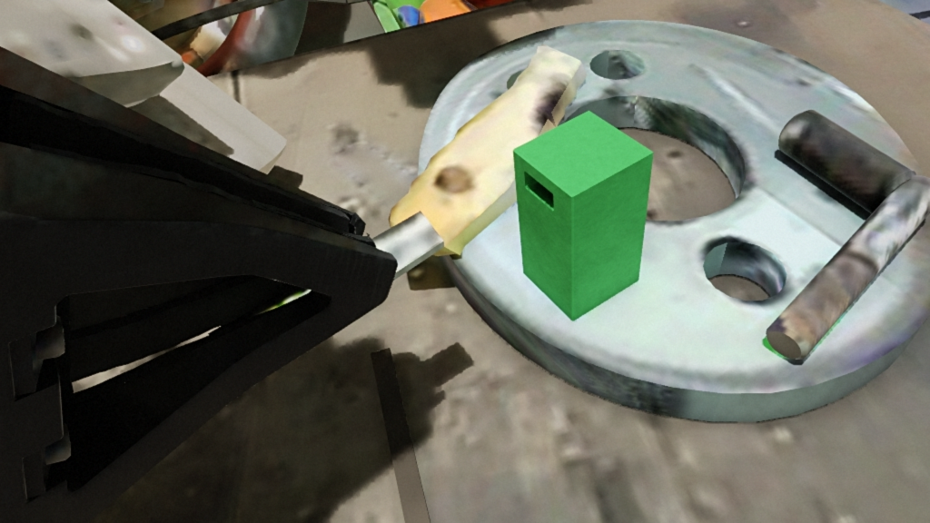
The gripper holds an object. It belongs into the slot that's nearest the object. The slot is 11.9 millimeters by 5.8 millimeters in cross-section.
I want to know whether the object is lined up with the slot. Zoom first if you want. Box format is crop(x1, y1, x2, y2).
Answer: crop(350, 40, 580, 270)
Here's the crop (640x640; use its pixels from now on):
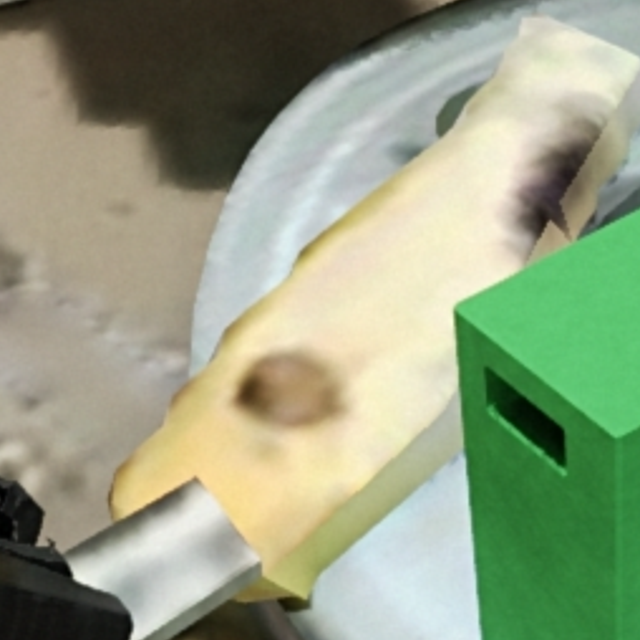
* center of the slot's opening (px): (524, 420)
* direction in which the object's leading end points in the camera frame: [0.82, -0.53, 0.21]
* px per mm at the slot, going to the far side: 4.9
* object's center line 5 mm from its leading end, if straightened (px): (177, 553)
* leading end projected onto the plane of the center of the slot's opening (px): (526, 368)

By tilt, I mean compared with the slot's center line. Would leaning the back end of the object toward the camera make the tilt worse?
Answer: No

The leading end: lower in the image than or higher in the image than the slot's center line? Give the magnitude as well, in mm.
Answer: 4.0 mm higher

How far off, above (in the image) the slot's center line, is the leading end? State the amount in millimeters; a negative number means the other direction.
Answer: 4.0

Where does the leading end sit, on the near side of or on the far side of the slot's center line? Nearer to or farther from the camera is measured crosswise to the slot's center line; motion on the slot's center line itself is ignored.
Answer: near side

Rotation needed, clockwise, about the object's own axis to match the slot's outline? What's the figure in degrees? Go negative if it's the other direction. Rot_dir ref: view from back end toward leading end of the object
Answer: -20

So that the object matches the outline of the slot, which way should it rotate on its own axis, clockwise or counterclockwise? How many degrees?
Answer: 20° counterclockwise
